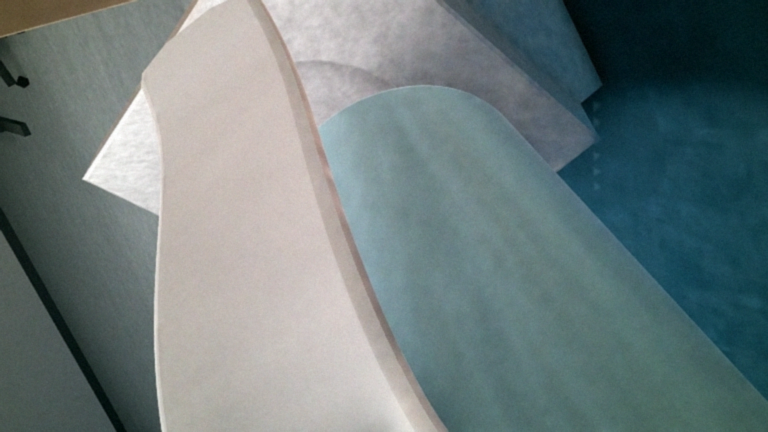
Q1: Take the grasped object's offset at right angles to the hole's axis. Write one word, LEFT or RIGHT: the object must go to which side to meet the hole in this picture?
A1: LEFT
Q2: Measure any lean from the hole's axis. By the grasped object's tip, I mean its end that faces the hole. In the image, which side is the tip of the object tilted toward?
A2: Left
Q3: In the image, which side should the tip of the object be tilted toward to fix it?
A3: Right
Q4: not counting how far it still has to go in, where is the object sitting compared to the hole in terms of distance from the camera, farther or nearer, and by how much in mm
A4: nearer, 12 mm
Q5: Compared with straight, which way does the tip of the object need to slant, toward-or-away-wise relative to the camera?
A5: Toward the camera
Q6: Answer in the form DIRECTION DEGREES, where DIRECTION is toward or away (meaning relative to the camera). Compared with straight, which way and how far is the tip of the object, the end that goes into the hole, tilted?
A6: away 2
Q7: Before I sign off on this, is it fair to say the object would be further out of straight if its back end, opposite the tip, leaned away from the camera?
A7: No
